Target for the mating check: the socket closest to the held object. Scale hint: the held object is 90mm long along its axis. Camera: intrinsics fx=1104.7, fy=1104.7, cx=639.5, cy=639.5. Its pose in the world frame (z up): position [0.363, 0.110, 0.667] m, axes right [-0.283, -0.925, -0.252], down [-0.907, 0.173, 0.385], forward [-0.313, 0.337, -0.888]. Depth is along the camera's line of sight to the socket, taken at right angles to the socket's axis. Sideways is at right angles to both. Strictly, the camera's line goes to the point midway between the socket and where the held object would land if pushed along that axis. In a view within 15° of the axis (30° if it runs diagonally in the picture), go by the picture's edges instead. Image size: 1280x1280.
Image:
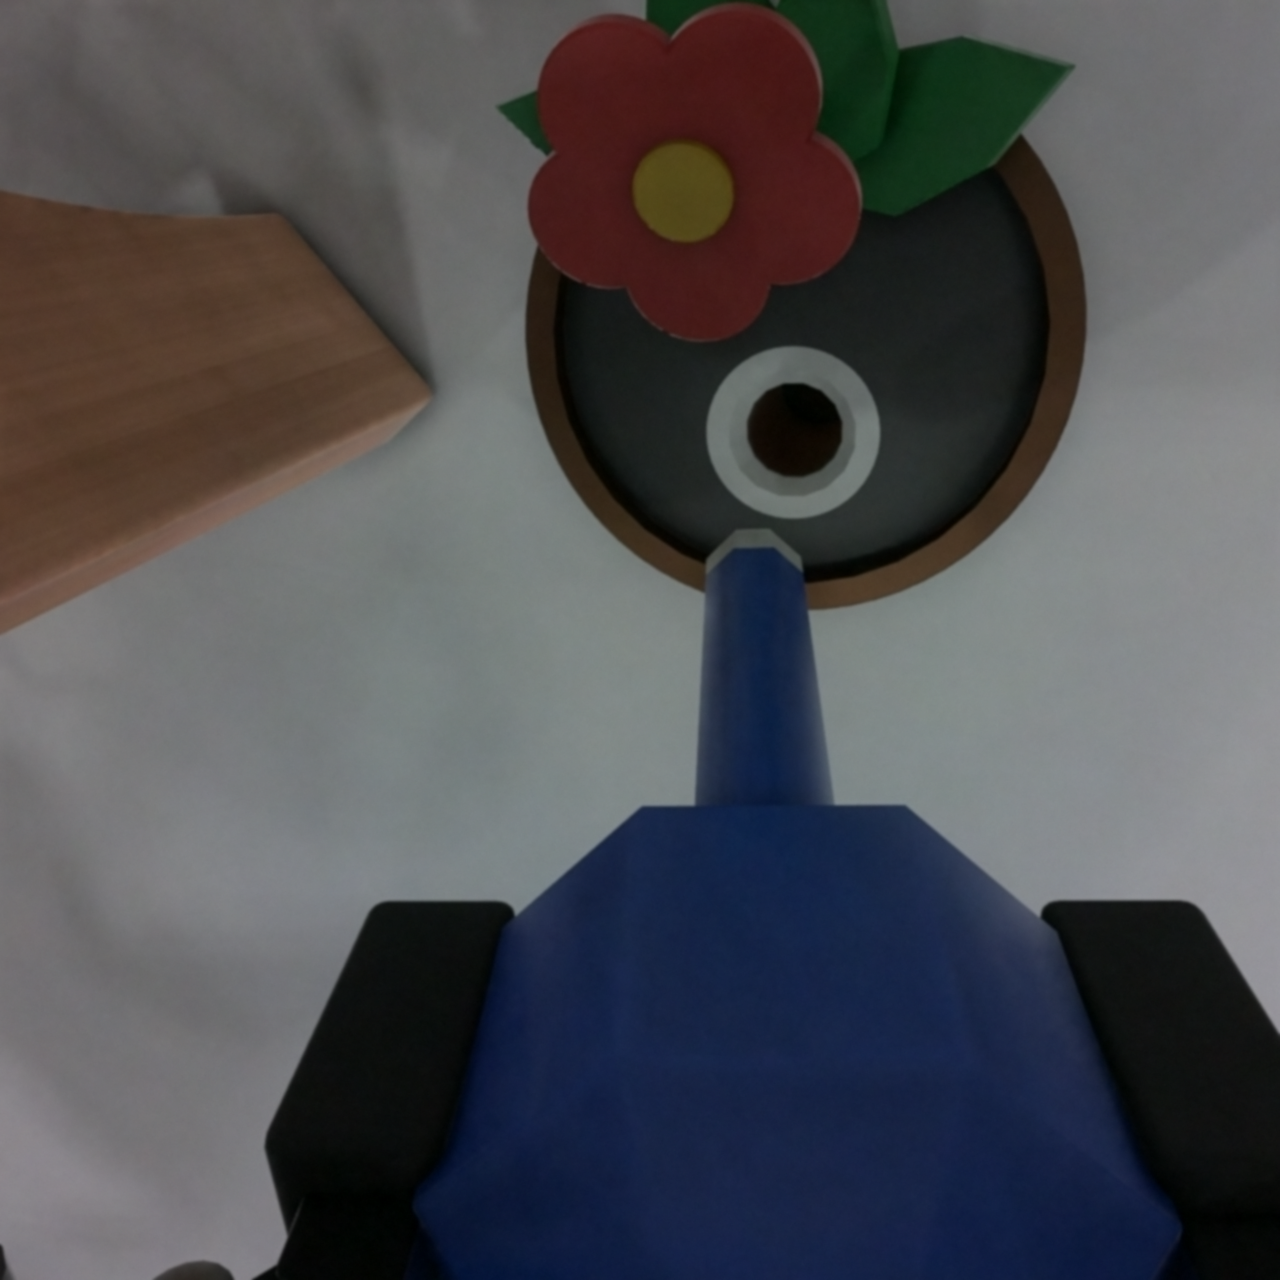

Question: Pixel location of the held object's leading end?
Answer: [753, 564]

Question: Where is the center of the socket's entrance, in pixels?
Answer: [791, 434]

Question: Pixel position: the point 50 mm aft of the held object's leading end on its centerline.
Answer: [765, 854]

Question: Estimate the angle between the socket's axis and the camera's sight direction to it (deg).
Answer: 14 deg

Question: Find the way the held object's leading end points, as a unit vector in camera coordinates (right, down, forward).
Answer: [0.07, -0.47, 0.88]

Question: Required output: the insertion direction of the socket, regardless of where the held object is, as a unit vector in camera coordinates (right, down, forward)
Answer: [0.25, -0.39, 0.89]

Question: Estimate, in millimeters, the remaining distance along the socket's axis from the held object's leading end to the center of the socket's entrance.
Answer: Can't tell exactly from nearly end-on: about 19 to 34 mm. A look from the side would settle it.

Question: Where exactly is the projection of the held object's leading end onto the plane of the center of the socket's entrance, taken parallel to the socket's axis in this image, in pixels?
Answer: [784, 501]

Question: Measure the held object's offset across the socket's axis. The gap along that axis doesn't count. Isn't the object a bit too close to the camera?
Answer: No

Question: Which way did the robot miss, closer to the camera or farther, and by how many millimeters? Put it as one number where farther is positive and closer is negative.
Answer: +8 mm

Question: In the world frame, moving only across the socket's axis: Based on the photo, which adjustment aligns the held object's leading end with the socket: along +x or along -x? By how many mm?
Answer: +x, 8 mm

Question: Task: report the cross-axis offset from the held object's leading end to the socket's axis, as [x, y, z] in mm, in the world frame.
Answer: [8.3, -3.0, 0.0]

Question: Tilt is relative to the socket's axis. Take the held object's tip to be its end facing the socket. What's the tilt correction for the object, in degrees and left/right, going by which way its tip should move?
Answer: 11° right

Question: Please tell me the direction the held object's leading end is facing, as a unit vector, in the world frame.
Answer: [0.13, 0.15, -0.98]

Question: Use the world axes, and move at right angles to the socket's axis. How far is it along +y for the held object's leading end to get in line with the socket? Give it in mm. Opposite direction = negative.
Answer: -3

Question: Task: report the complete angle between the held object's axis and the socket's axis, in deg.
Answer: 11 deg
